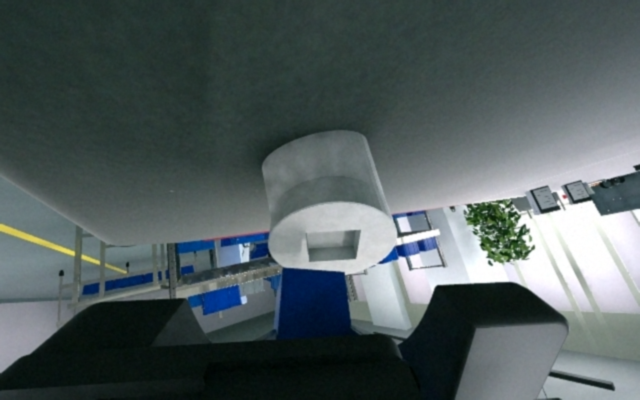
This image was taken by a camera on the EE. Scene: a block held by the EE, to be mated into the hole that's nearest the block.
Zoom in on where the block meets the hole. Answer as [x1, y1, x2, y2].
[210, 200, 410, 400]
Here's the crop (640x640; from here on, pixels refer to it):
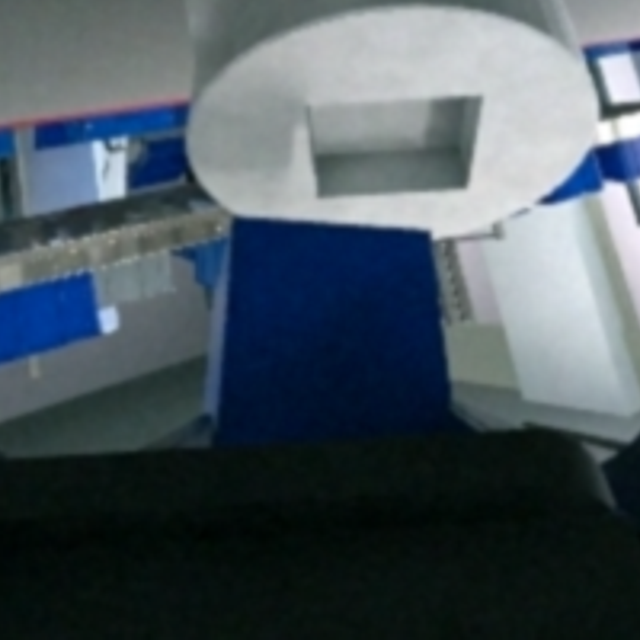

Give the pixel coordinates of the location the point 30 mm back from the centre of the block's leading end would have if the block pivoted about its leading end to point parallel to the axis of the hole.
(318, 405)

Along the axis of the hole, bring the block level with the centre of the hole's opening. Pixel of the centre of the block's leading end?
(313, 149)

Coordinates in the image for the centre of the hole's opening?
(393, 150)

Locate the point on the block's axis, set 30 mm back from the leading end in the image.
(316, 405)

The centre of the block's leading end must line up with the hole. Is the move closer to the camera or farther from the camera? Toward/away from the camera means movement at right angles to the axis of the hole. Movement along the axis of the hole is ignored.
Farther

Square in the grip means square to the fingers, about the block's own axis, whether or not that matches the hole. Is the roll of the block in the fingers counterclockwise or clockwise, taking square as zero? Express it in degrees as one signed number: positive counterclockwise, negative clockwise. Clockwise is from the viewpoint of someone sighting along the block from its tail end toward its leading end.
-12

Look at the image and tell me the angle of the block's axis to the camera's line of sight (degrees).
65°

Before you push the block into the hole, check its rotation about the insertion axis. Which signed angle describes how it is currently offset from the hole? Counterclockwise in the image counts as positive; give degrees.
-14°

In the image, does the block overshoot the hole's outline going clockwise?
Yes.

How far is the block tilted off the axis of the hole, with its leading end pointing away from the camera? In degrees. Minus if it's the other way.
-1

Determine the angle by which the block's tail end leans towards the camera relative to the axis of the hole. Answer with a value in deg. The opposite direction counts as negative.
-1

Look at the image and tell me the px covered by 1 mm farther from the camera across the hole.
2.1

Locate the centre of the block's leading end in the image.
(315, 267)

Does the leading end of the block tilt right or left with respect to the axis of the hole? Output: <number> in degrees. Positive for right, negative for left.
+1
